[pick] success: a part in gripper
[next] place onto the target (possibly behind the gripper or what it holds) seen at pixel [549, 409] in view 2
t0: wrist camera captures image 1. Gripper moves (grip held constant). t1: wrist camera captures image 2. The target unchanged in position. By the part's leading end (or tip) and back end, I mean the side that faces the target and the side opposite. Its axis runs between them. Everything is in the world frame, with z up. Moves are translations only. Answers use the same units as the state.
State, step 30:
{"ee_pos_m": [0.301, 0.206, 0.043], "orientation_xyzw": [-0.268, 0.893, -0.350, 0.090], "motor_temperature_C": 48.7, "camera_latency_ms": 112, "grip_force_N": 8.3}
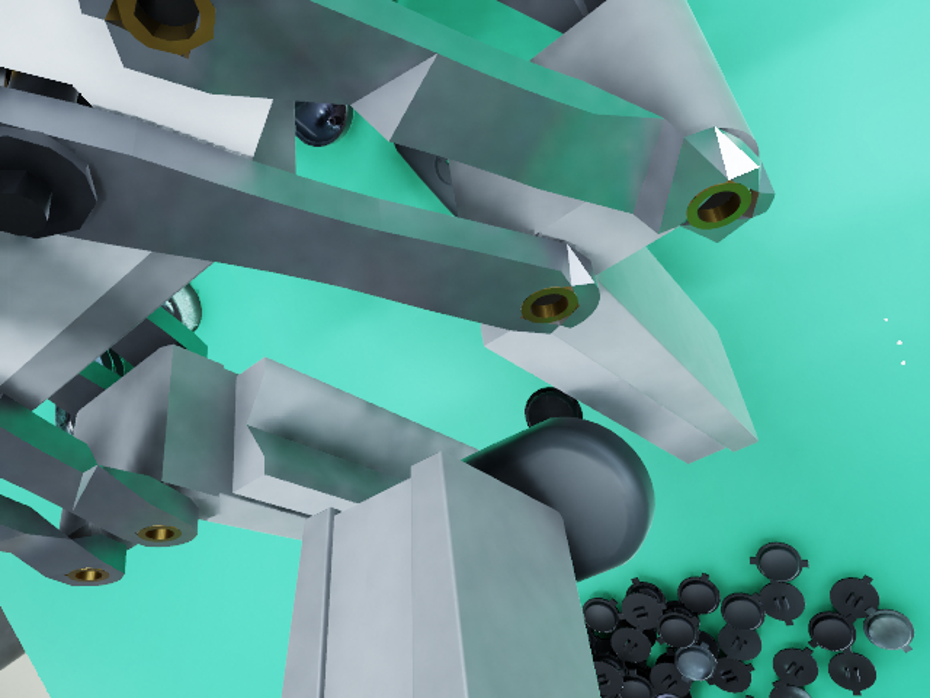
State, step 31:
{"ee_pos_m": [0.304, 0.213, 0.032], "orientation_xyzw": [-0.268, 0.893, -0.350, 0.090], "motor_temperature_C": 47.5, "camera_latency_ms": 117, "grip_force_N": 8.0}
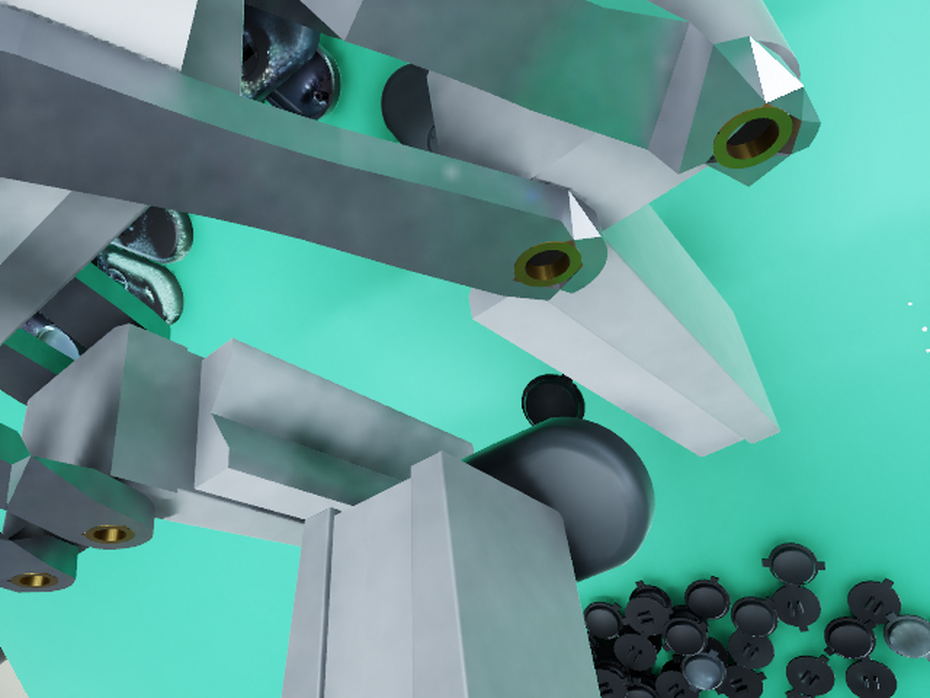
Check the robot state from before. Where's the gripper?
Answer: [0.304, 0.213, 0.032]
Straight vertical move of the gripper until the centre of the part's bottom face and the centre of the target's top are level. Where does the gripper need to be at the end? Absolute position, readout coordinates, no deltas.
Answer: [0.304, 0.213, 0.000]
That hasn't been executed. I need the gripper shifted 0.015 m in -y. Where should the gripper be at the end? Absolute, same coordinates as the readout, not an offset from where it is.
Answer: [0.304, 0.198, 0.032]
